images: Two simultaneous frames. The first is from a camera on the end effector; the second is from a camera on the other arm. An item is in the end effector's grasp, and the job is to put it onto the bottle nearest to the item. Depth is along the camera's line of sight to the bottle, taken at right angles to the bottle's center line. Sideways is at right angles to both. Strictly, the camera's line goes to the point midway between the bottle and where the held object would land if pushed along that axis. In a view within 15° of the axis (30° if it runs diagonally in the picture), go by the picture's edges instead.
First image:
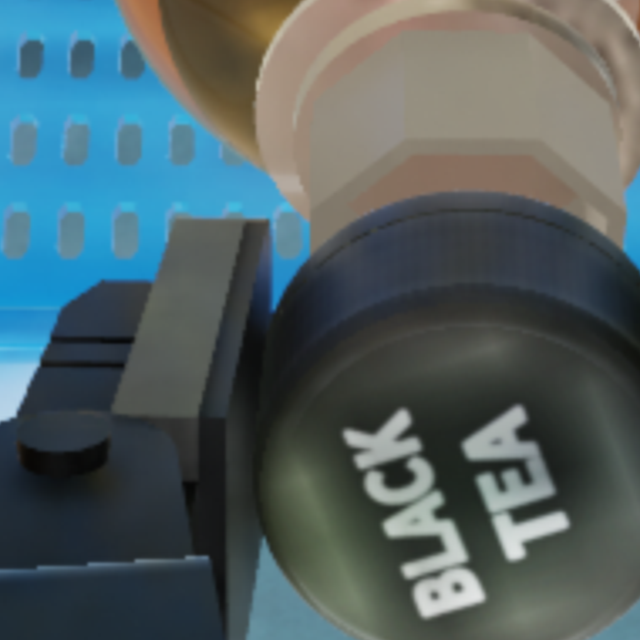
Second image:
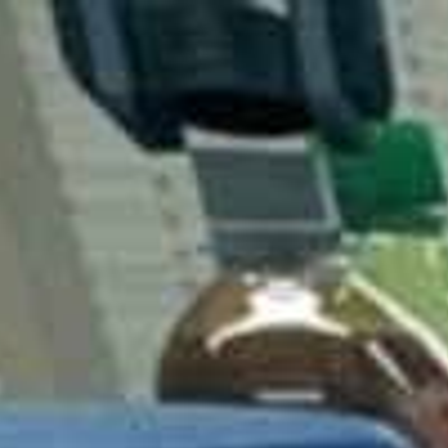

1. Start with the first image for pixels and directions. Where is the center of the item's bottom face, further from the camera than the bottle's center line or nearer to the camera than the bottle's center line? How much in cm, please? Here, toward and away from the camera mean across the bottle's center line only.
Further, 0.55 cm
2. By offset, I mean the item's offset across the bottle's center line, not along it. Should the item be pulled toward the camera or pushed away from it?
pulled
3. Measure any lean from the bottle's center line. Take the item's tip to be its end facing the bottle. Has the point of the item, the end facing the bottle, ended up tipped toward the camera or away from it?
Away from it
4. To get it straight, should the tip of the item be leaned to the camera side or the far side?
Lean it 15° to the camera side.
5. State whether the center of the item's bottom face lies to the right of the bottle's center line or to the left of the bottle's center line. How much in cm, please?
Left, 0.03 cm
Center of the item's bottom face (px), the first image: (467, 376)
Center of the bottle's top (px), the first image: (464, 262)
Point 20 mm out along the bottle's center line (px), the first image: (478, 461)
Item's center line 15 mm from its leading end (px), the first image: (471, 485)
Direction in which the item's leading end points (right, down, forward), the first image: [0.02, -0.38, 0.93]
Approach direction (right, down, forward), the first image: [-0.01, -0.61, 0.79]
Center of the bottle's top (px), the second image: (256, 151)
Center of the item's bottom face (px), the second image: (240, 113)
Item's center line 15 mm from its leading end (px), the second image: (222, 29)
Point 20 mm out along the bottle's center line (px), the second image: (227, 35)
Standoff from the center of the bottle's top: 0.63 cm
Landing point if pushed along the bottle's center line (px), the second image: (249, 150)
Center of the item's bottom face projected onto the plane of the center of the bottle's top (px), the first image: (464, 317)
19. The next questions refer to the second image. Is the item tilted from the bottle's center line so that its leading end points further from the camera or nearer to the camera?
Nearer
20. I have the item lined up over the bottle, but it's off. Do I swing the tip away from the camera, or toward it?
Away from the camera.
